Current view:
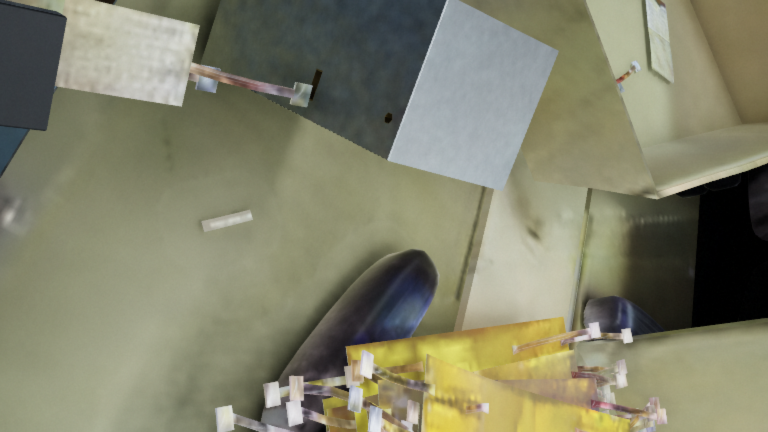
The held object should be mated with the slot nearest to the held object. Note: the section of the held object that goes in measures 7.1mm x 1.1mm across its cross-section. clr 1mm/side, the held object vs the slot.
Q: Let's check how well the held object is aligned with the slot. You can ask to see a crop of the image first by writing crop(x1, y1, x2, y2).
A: crop(200, 40, 340, 180)
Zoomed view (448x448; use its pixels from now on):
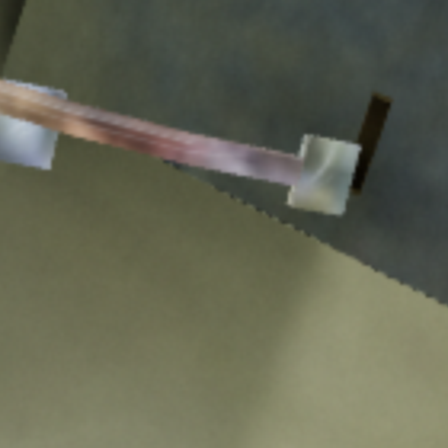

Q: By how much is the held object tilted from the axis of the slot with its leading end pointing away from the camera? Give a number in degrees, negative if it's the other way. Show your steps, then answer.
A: Leading end at (349, 180)
30 mm back along its center line: (83, 124)
If it were straight, that would be at (90, 99)
The difference has a component of 0.5 px farther from the camera
At about 5.68 px/mm, that's 0.5 / 5.68 = 0.1 mm
Its back end leans asin(0.1 / 30) = 0° that way
Final answer: 0

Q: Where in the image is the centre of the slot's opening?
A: (366, 144)

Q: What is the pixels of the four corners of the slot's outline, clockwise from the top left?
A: (373, 95), (390, 103), (359, 192), (342, 184)

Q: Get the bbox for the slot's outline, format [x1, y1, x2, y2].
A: [342, 95, 390, 192]

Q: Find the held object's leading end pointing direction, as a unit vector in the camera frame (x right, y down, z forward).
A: [0.74, 0.07, 0.67]

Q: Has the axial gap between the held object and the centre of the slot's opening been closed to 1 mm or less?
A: yes

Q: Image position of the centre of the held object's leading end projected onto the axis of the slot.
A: (359, 141)

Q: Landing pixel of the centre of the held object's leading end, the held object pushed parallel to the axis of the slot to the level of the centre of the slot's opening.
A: (356, 182)

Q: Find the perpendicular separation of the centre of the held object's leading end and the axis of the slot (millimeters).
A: 3.9 mm
